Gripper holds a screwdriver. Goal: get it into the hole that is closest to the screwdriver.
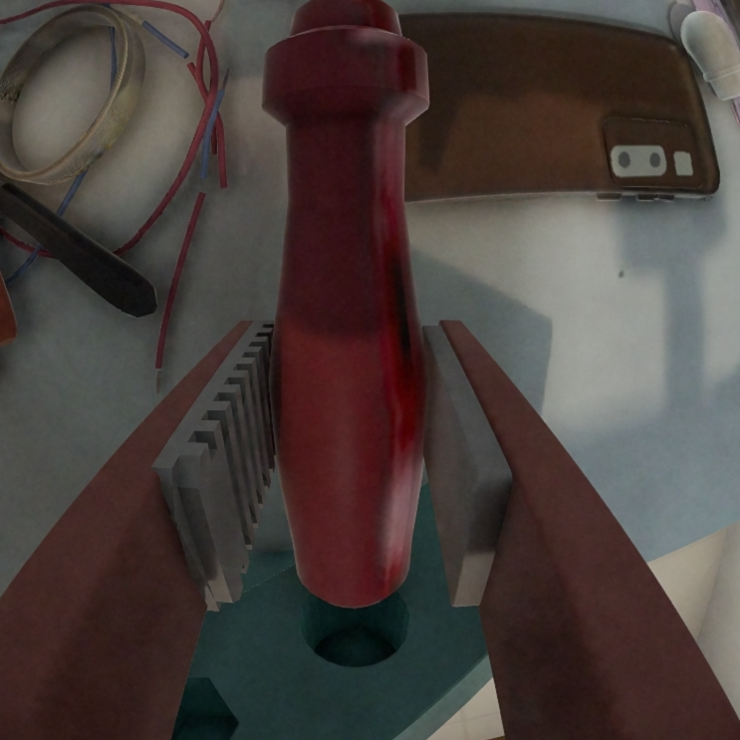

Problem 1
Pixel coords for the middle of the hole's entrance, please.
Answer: (354, 618)
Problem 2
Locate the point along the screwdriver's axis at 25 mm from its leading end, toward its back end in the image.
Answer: (350, 480)
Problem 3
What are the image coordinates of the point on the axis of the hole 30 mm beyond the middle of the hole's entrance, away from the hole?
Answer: (355, 535)
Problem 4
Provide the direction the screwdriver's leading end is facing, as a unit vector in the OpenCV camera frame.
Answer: [0.00, 0.91, 0.41]
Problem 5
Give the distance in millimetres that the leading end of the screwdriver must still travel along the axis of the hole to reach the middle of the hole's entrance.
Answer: 14 mm
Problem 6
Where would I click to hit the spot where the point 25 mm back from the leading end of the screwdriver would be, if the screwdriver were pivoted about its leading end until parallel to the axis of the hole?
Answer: (353, 491)
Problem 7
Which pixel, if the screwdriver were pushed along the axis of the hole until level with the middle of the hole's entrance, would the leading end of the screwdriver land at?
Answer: (353, 611)
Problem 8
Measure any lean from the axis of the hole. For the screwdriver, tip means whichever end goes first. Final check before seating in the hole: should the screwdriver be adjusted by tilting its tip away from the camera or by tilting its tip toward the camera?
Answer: It should be adjusted by tilting its tip 7° away from the camera.
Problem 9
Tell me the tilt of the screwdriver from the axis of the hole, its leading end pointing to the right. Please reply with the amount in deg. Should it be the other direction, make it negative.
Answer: 1
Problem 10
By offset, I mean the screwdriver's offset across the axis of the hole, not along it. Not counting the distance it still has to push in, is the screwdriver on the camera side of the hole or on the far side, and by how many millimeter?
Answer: On the far side, 2 mm.
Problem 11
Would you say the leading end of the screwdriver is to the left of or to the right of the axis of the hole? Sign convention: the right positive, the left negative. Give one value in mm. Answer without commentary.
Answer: 0
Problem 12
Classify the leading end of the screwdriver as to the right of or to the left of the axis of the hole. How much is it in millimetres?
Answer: 0 mm
